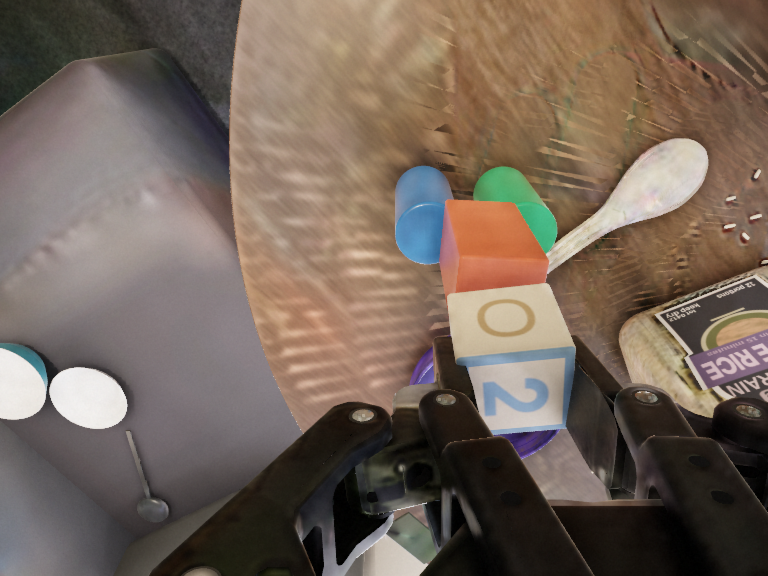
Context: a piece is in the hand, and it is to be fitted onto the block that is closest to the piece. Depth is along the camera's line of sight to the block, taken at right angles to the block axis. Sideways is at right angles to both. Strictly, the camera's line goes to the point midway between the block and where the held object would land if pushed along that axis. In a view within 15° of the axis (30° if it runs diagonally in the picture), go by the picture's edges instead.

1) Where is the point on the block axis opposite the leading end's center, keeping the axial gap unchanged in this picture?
[507, 320]
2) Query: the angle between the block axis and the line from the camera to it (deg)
30
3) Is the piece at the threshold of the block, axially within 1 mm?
no
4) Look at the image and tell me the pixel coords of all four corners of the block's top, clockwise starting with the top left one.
[460, 255], [551, 259], [535, 337], [450, 333]
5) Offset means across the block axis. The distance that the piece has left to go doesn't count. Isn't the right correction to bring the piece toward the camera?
Yes
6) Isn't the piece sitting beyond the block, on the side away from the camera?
Yes
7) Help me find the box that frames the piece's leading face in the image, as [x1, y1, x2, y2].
[446, 280, 549, 367]
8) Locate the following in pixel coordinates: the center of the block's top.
[499, 297]
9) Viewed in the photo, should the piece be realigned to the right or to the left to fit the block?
Right
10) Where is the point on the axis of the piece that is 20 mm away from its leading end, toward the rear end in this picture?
[509, 369]
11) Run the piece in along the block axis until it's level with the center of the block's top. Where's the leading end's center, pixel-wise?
[491, 303]
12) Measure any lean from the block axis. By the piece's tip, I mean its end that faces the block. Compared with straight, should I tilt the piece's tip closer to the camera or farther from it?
Farther from the camera.
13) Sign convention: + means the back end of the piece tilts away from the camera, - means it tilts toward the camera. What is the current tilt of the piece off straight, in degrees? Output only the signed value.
+6
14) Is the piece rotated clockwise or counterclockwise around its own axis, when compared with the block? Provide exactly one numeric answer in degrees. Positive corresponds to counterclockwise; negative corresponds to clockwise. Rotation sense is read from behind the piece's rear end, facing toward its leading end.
11
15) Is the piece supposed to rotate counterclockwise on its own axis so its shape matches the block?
no
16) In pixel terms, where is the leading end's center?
[498, 326]
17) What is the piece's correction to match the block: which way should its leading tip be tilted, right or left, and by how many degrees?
Left, 2 degrees
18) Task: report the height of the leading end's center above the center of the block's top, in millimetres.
14.9
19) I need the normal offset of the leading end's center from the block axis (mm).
3.2
